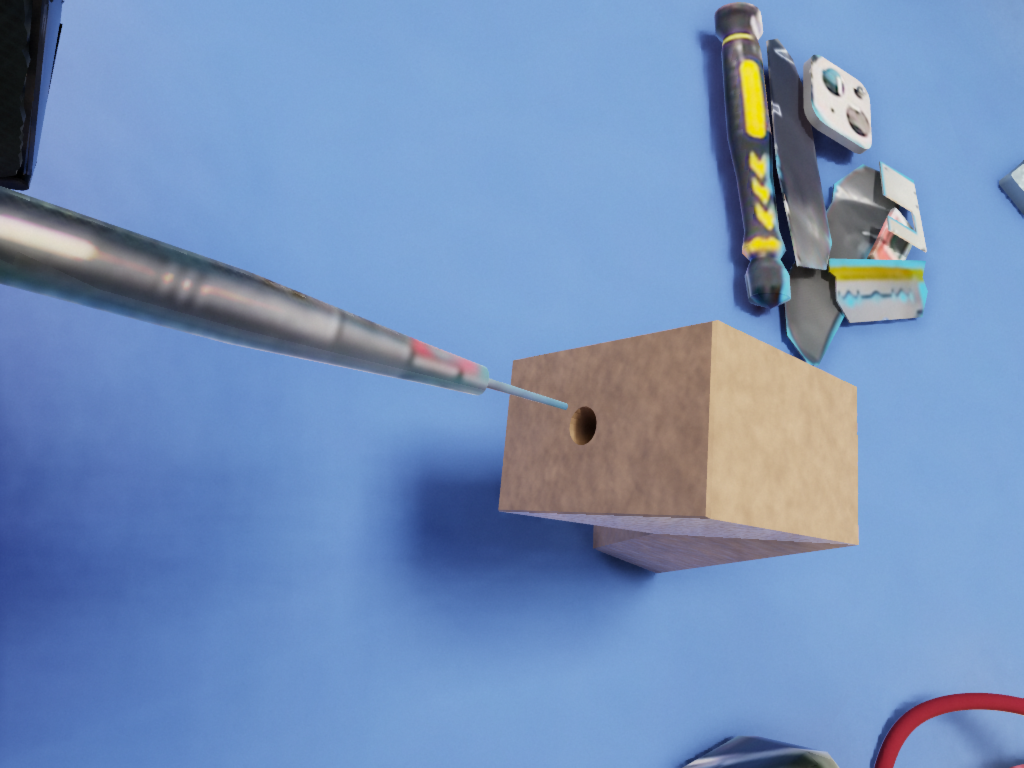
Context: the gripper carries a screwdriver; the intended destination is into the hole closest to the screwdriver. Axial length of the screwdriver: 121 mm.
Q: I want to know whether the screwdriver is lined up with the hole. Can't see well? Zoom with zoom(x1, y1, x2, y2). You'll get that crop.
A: zoom(480, 330, 680, 530)
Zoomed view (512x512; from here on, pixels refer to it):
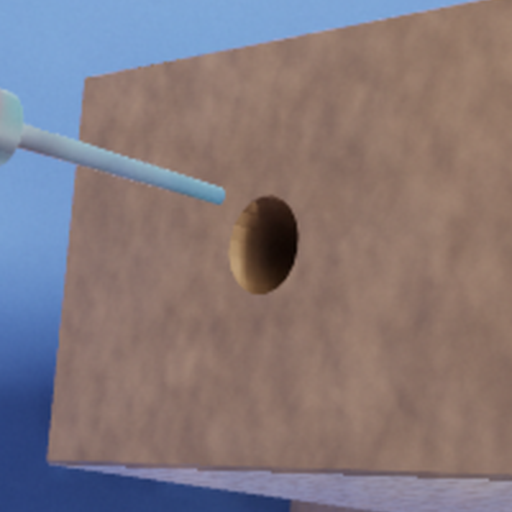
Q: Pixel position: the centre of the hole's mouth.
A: (263, 244)
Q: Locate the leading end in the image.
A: (219, 196)
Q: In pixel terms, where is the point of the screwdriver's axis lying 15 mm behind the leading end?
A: (52, 145)
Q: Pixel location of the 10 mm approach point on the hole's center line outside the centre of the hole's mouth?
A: (161, 217)
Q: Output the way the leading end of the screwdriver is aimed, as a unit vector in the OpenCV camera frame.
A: [0.74, 0.23, 0.64]
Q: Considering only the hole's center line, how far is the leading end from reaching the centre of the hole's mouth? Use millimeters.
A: 6.8 mm
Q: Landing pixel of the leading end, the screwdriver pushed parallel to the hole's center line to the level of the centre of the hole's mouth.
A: (287, 215)
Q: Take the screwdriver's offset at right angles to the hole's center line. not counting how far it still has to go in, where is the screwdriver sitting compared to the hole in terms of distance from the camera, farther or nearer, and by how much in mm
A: nearer, 1.5 mm
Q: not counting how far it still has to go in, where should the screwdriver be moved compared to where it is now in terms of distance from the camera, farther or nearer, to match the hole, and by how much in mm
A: farther, 1.5 mm
